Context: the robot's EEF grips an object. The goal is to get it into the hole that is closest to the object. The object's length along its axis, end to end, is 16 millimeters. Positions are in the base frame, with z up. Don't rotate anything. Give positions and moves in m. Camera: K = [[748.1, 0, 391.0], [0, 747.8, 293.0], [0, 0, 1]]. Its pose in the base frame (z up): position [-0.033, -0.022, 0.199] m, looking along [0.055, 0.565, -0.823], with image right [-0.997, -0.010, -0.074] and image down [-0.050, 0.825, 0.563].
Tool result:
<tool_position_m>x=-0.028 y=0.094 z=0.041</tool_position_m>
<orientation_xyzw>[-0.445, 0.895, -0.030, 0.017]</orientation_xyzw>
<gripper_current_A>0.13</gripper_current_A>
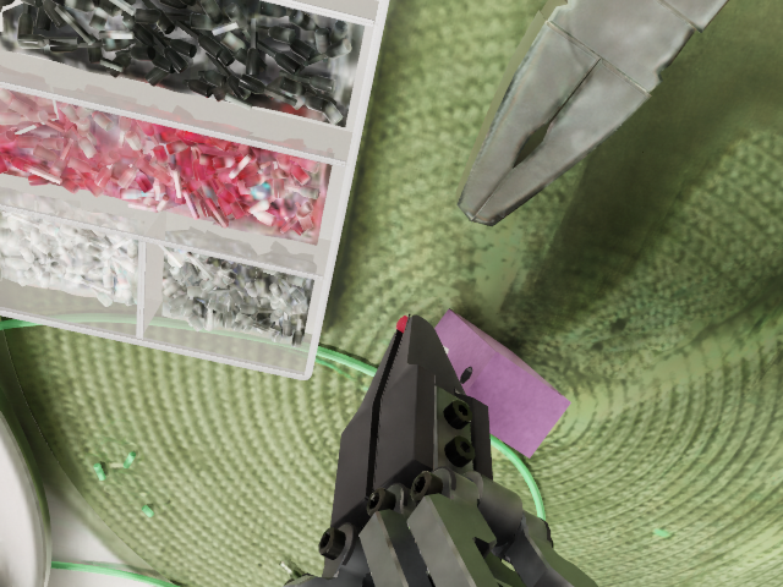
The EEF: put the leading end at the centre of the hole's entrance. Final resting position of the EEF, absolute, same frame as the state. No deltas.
x=-0.034 y=0.103 z=0.038
